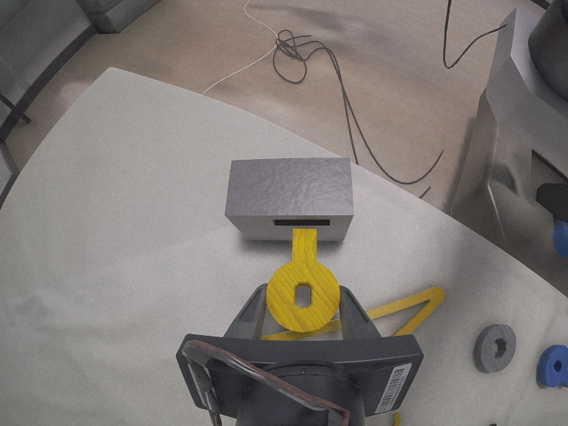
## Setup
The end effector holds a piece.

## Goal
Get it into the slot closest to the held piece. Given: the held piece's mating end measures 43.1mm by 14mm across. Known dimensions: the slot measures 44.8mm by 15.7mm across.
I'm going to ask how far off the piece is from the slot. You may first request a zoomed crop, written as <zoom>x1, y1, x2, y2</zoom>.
<zoom>240, 150, 430, 340</zoom>
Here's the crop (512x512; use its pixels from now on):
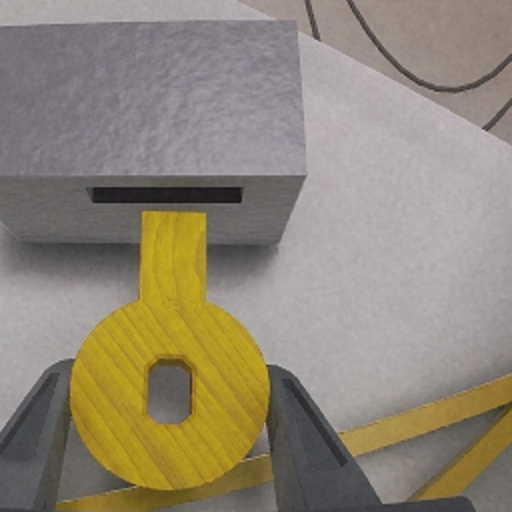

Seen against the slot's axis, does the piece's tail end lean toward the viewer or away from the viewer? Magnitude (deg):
5° toward
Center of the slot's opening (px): (165, 195)
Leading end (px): (173, 220)
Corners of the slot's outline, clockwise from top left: (84, 186), (244, 186), (241, 203), (92, 203)
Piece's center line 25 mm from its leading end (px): (171, 304)
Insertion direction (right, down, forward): [0.04, -0.94, 0.34]
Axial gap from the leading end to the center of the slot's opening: 7.3 mm
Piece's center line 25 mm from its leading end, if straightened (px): (172, 306)
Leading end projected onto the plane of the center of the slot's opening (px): (174, 196)
